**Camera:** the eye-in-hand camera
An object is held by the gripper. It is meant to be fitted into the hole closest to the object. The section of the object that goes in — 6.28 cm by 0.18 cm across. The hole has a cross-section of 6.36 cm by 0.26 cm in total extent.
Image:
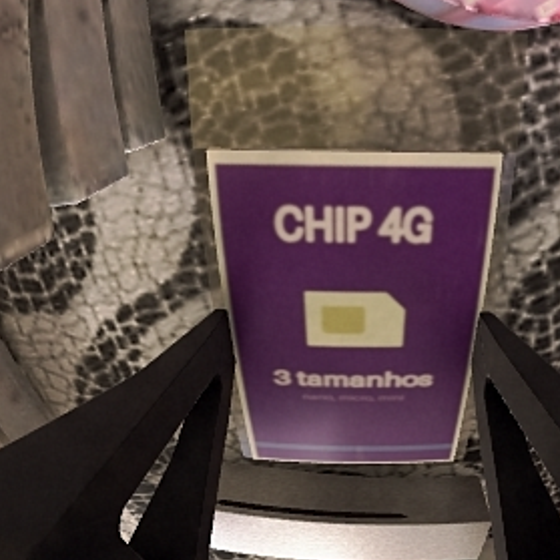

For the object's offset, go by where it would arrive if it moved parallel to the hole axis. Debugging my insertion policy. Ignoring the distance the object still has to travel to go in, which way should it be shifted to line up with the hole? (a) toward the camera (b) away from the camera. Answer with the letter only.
b
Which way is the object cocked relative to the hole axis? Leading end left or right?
Right
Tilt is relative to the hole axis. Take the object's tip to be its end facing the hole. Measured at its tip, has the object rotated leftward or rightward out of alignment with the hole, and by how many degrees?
Rightward, 3°
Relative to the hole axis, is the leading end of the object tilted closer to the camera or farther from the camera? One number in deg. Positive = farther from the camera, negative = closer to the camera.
8
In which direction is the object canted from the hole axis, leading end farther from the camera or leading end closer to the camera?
Farther
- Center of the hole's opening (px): [310, 512]
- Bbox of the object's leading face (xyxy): [248, 453, 457, 460]
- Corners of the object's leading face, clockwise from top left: [249, 453], [456, 455], [457, 460], [248, 458]
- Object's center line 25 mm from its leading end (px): [353, 403]
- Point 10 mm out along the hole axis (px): [310, 493]
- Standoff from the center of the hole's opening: 30.2 mm
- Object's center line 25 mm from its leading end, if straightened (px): [358, 395]
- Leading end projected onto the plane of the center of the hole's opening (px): [347, 522]
